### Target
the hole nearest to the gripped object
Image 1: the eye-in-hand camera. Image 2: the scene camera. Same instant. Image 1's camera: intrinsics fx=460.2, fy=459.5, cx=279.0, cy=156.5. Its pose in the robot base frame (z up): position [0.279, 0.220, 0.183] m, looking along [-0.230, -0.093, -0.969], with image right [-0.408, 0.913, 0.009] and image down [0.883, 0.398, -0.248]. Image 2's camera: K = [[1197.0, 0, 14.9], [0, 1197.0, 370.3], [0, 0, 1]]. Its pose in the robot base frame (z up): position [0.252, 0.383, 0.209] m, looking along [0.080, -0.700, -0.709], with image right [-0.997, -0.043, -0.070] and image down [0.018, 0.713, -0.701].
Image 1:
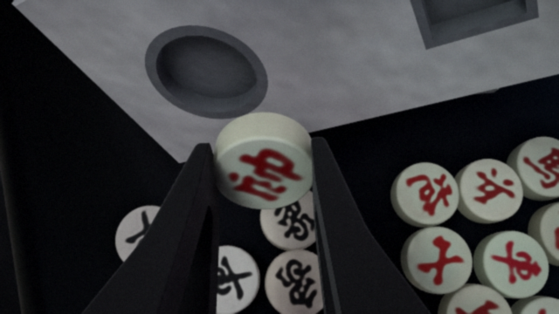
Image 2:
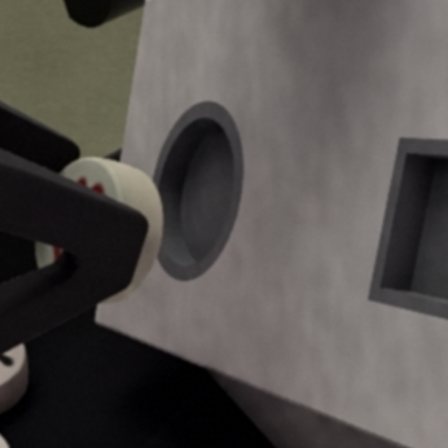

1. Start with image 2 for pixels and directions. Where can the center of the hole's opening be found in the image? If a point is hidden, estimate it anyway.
(193,191)
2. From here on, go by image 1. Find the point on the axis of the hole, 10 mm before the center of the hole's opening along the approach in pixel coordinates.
(199,100)
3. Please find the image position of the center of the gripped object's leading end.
(264,149)
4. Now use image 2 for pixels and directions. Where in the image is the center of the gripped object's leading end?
(118,236)
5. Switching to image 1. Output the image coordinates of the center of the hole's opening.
(206,77)
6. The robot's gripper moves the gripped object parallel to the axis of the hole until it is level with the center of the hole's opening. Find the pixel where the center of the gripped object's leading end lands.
(276,84)
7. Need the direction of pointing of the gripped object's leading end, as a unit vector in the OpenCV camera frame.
[-0.01, -0.68, 0.73]
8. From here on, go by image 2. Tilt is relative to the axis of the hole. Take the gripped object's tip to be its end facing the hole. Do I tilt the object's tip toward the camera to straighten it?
Yes.
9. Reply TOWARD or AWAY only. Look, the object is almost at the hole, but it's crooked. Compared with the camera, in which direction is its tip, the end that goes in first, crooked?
AWAY
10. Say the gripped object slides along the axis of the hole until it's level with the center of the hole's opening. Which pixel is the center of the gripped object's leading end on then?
(231,250)
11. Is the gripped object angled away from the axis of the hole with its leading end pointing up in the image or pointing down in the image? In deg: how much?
Down, 5.1 deg
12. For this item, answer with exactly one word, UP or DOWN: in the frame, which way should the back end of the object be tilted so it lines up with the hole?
DOWN
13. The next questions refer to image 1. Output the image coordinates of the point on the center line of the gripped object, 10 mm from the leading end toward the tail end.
(263,175)
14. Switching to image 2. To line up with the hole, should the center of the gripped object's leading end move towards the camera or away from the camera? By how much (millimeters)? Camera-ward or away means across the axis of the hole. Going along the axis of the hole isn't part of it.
Away, 19 mm
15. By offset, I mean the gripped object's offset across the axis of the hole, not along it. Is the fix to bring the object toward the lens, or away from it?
Away from the lens, 19 mm.
